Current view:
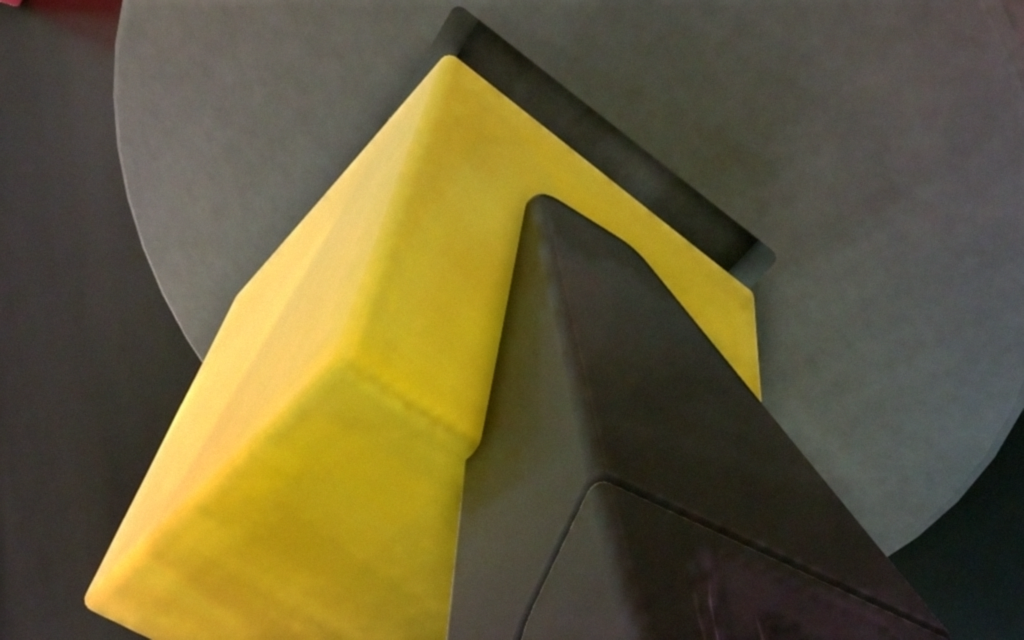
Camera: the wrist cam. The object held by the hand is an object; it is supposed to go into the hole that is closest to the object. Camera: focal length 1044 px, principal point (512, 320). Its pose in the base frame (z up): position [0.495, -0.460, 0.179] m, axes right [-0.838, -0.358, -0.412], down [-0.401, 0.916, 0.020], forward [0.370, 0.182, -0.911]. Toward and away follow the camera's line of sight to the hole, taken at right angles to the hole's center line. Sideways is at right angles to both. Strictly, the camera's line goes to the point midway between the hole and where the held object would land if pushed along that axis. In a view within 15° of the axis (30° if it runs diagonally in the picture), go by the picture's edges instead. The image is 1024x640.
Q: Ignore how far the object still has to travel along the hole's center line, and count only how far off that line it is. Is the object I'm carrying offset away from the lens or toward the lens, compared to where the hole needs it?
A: It's offset toward the lens.
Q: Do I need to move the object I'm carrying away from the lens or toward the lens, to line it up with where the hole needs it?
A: I need to move it away from the lens.
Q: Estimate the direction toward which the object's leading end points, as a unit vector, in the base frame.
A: [0.43, -0.52, -0.74]
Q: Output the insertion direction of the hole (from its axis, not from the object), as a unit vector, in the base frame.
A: [0.19, -0.46, -0.87]
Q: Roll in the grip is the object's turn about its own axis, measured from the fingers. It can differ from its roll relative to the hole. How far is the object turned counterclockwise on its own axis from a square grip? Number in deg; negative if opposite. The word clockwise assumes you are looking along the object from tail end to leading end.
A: 1
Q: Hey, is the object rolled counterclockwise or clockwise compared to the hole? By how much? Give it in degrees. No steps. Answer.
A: 9 degrees clockwise
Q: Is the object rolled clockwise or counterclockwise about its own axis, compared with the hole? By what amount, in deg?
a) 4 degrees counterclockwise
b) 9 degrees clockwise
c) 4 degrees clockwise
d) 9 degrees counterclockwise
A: b
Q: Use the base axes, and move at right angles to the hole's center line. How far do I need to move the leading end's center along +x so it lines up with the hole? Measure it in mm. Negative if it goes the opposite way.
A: 0.1
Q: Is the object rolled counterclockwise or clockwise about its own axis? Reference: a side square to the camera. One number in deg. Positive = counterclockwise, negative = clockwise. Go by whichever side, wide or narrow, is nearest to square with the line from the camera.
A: -28
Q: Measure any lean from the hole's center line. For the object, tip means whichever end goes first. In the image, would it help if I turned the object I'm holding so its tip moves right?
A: Yes
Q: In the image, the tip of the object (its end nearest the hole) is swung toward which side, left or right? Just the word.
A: left
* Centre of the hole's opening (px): (516, 264)
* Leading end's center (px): (486, 291)
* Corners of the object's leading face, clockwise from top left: (449, 46), (758, 289), (512, 466), (235, 293)
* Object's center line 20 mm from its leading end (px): (449, 455)
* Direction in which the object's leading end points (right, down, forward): [0.12, -0.66, 0.74]
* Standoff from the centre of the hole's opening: 8.9 mm
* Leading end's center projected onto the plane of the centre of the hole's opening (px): (520, 247)
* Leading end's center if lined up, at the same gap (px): (482, 309)
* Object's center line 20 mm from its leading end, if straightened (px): (387, 417)
